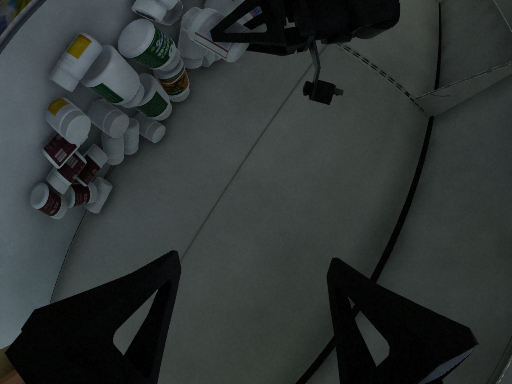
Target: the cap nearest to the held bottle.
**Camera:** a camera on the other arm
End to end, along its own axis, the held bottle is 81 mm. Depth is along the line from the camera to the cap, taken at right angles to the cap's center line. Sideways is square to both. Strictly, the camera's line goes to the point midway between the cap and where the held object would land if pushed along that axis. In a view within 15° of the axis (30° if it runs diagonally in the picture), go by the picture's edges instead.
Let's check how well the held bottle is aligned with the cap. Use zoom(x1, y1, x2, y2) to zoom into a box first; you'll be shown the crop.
zoom(140, 0, 260, 120)
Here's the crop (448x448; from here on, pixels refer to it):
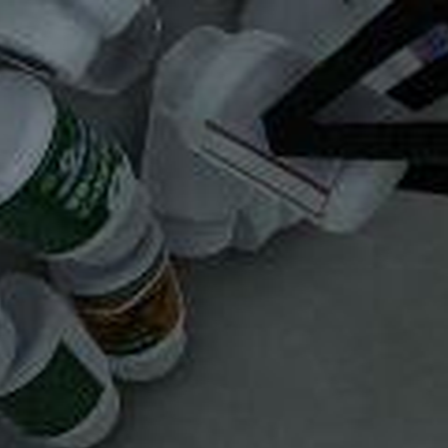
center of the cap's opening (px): (122, 46)
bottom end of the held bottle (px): (186, 68)
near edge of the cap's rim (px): (90, 36)
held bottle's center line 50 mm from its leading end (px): (304, 131)
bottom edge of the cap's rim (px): (102, 90)
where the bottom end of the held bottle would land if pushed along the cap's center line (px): (113, 45)
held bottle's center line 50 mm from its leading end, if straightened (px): (307, 113)

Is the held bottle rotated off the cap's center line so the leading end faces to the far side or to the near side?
near side

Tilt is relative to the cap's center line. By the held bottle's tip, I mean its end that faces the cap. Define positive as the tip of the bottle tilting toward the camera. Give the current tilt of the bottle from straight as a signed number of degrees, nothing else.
6

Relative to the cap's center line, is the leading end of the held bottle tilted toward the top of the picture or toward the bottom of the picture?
up

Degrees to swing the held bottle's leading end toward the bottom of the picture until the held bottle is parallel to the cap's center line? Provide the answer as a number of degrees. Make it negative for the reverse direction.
7
